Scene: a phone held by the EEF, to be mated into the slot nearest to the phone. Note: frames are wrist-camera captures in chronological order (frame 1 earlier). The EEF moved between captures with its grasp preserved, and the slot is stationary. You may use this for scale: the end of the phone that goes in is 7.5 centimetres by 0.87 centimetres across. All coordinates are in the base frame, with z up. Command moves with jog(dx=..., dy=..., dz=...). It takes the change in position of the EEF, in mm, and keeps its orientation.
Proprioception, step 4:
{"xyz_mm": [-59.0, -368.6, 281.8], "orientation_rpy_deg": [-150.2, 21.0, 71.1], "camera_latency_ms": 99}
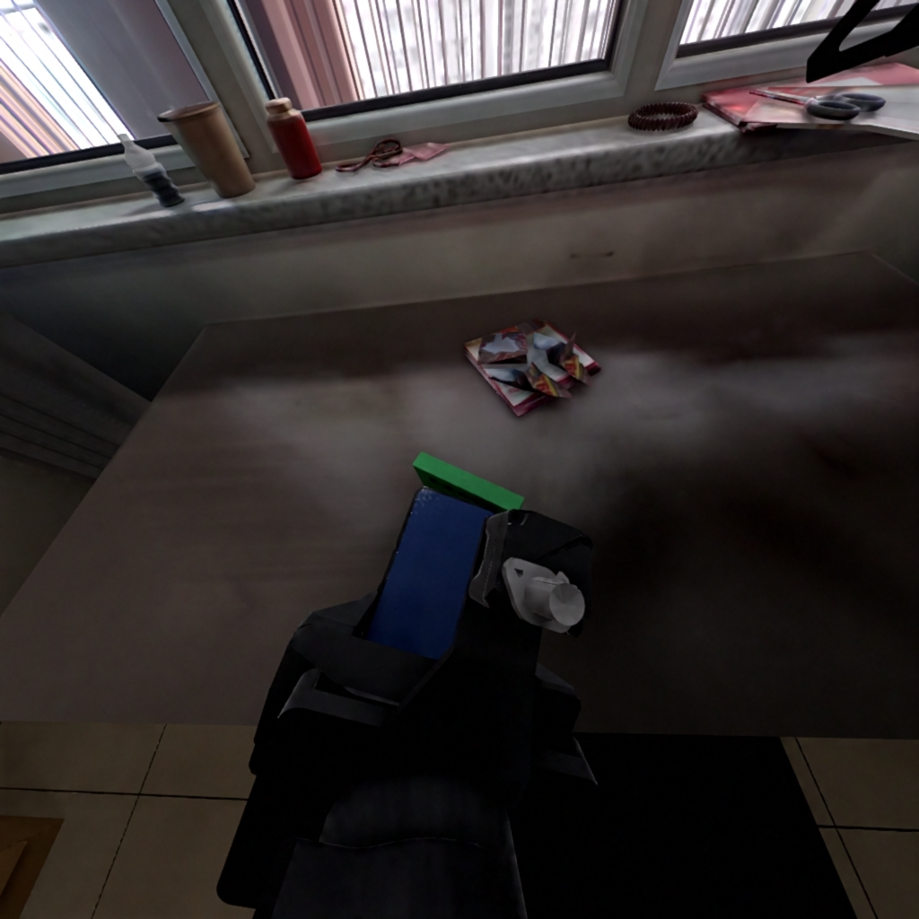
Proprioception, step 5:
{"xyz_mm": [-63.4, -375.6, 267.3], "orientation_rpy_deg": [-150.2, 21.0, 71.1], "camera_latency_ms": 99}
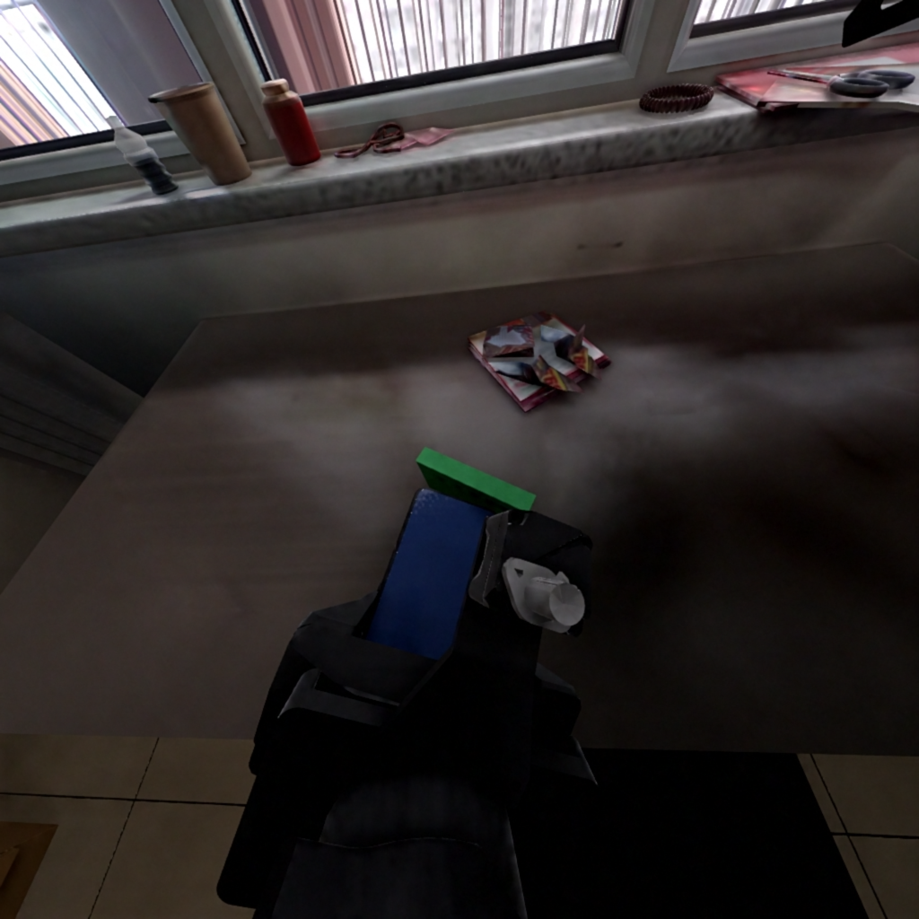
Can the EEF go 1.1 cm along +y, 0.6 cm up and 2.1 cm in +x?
jog(dx=21.0, dy=11.0, dz=6.0)

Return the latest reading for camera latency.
99 ms

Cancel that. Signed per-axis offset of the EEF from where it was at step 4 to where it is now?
[-4.4, -7.0, -14.5]
